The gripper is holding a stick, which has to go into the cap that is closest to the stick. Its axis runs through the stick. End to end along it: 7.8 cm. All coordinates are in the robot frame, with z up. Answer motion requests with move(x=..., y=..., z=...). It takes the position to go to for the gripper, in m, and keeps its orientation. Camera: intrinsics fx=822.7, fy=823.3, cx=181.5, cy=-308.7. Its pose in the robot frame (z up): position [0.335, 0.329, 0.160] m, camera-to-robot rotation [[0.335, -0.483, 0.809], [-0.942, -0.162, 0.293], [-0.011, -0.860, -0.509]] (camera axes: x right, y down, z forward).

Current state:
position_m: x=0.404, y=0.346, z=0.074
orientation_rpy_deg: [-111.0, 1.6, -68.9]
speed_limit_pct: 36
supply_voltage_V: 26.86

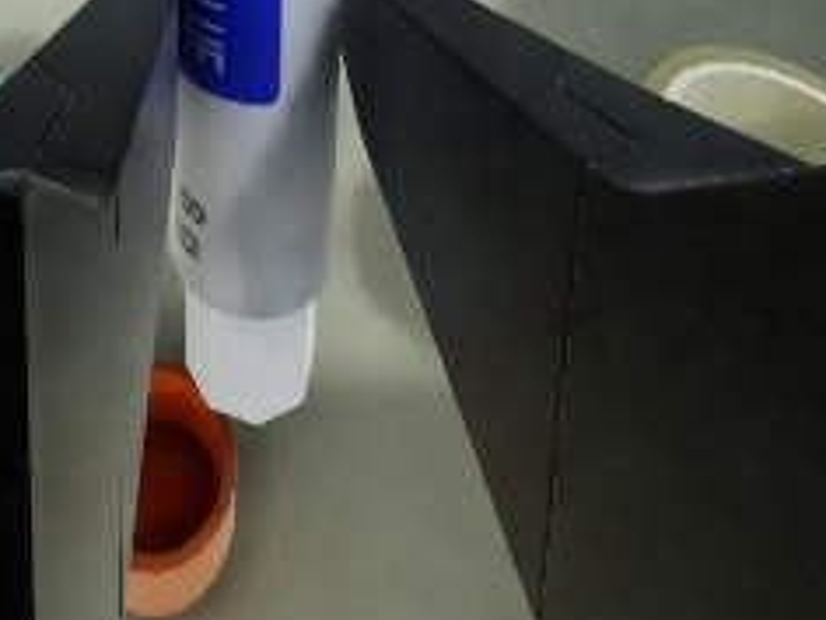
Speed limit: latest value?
36%
